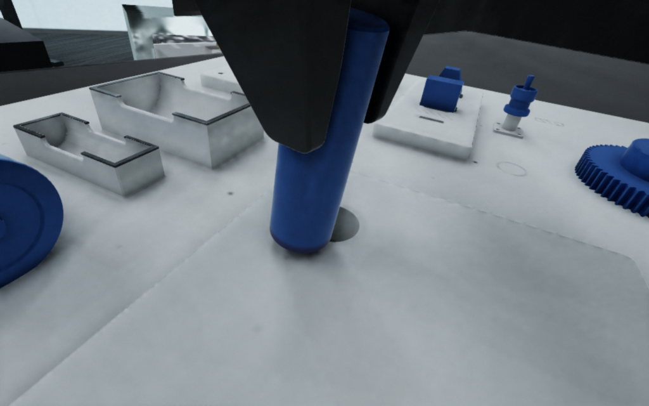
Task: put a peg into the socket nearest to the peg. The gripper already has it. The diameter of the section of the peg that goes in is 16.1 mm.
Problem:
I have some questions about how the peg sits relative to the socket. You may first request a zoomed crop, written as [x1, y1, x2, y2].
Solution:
[210, 90, 450, 330]
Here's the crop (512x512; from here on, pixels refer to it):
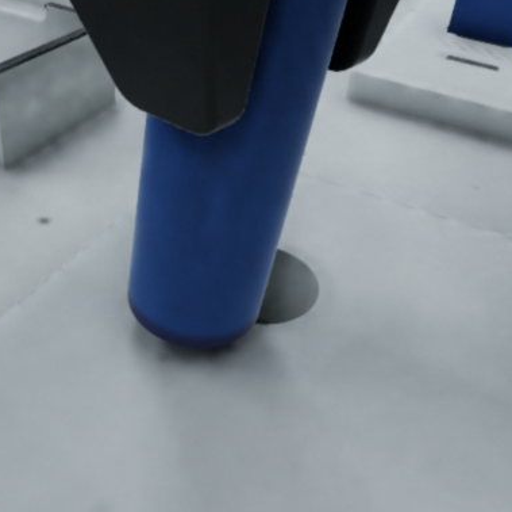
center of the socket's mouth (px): (256, 280)
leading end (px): (193, 299)
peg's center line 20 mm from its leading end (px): (220, 163)
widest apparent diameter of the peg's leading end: 133 px
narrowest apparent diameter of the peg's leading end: 94 px
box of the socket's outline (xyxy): [194, 244, 318, 323]
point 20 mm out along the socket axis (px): (274, 147)
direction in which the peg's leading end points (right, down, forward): [-0.18, 0.75, 0.63]
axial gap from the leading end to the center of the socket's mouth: 3.0 mm
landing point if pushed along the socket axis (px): (192, 318)
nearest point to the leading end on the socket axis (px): (258, 262)
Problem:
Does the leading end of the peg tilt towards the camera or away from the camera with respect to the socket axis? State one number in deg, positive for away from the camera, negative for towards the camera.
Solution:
4.6
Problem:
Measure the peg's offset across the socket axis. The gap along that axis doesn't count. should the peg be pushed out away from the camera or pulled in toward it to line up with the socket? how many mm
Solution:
pushed out away from the camera, 8.8 mm
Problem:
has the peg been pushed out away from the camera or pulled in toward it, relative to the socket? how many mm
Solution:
pulled in toward the camera, 8.8 mm
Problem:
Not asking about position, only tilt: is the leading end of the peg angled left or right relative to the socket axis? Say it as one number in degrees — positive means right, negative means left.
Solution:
-5.4
